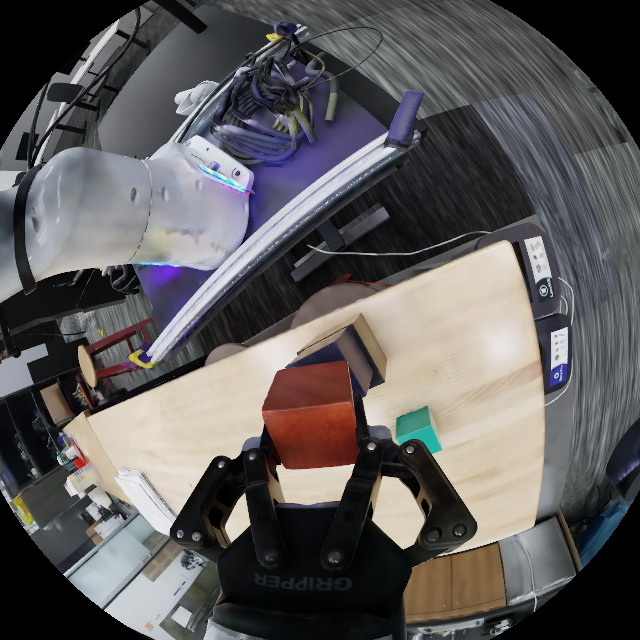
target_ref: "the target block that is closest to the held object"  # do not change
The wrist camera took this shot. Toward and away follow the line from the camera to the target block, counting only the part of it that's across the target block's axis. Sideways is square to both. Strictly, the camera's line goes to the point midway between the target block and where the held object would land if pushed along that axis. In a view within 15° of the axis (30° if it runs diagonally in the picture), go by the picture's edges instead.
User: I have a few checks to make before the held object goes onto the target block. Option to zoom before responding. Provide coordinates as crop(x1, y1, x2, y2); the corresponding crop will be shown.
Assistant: crop(240, 290, 410, 460)
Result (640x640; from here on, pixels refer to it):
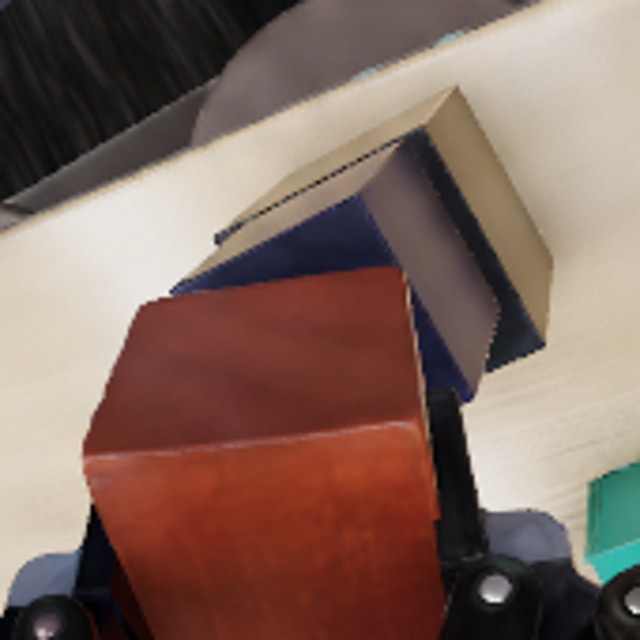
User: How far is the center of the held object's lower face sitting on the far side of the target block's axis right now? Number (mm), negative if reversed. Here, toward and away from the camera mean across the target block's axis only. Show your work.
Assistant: Leading end at (295, 392), target block at (317, 347)
Gap along the axis ≈ 14.6 mm
Pushed straight on, it lands at (315, 361)
Its miss has a component of 12.9 px away from the camera
Scale that way ≈ 4.14 px/mm
Offset = 12.9 / 4.14 = 3.1 mm
=> 3.1
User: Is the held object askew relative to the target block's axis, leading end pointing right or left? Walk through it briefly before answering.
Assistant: Leading end at (295, 392)
30 mm back along its center line: (286, 491)
If it were straight, that would be at (241, 472)
The difference has a component of 47.1 px right
At about 5.96 px/mm, that's 47.1 / 5.96 = 7.9 mm
Its tail end leans asin(7.9 / 30) = 15° that way, so its leading end points left
=> left
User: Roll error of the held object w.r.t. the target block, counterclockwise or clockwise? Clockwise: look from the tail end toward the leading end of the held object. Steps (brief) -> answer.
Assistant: Across its leading end, its midline runs from (172, 407) to (422, 374)
Matched to the target block, that would run from (191, 442) to (407, 336)
So it's rolled about 21° clockwise
=> clockwise
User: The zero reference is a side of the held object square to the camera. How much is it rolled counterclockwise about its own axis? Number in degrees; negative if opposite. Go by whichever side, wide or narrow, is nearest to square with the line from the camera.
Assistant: 15
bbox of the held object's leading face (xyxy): [138, 258, 438, 502]
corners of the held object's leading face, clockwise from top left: (138, 297), (403, 258), (438, 473), (203, 502)
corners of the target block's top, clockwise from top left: (166, 291), (360, 194), (477, 401), (280, 475)
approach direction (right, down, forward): [0.29, -0.19, 0.94]
